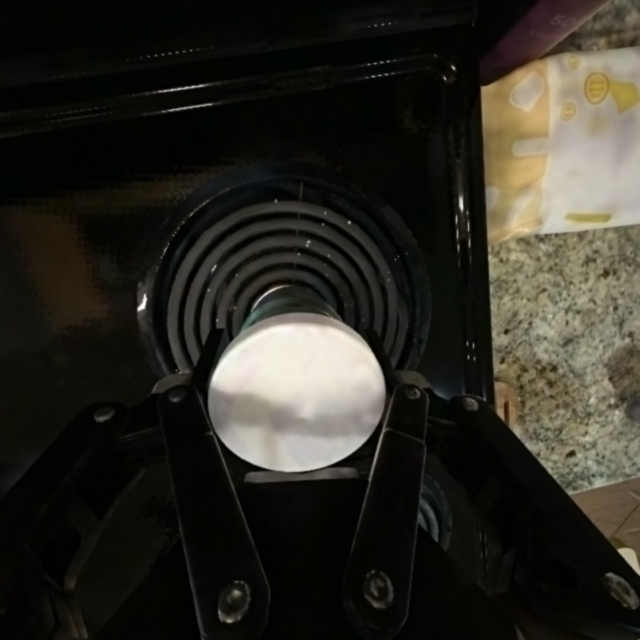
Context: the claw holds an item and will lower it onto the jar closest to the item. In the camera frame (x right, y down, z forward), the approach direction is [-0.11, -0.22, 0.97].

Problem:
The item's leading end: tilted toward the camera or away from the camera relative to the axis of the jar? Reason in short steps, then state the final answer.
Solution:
Leading end at [298, 389]
10 mm back along its center line: [298, 404]
If it were straight, that would be at [299, 401]
The difference has a component of 3.3 px away from the camera
At about 2.45 px/mm, that's 3.3 / 2.45 = 1.3 mm
Its back end leans asin(1.3 / 10) = 7° that way, so its leading end points toward the camera
Final answer: Toward
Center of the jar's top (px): [295, 363]
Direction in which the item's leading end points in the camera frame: [-0.08, -0.35, 0.93]
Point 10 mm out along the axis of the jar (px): [295, 370]
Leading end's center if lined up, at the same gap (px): [296, 389]
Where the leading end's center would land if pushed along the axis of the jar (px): [296, 362]
